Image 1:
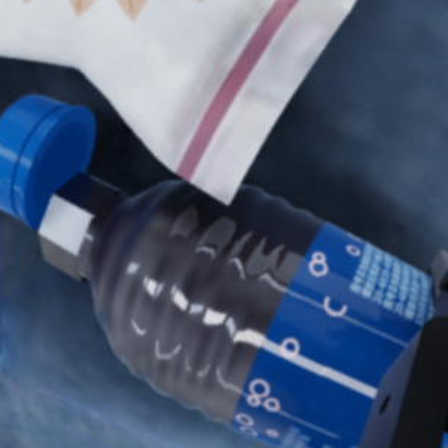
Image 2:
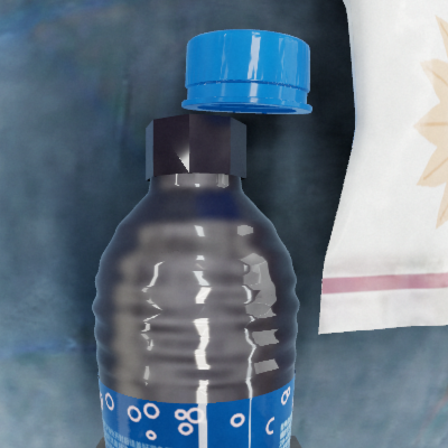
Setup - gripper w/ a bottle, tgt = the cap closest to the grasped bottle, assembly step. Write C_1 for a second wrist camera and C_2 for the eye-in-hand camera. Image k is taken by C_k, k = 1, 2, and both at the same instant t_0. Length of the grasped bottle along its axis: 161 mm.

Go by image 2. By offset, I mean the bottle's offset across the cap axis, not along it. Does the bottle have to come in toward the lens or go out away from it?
in
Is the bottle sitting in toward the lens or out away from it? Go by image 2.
out
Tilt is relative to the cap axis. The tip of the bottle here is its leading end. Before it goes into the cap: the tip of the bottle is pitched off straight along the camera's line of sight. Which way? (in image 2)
Away from the lens
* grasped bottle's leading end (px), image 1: (70, 217)
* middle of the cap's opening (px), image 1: (61, 168)
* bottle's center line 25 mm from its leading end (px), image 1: (136, 253)
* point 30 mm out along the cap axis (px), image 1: (154, 207)
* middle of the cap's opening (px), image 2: (246, 108)
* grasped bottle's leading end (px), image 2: (195, 125)
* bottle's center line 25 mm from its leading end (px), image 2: (195, 216)
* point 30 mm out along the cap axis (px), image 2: (243, 218)
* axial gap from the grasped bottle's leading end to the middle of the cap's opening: 4.7 mm
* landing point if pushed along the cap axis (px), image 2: (195, 108)
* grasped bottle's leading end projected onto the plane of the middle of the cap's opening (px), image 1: (57, 212)
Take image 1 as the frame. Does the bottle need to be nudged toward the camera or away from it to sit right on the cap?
Toward it
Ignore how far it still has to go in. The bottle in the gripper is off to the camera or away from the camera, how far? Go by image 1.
Away from the camera, 8.2 mm.
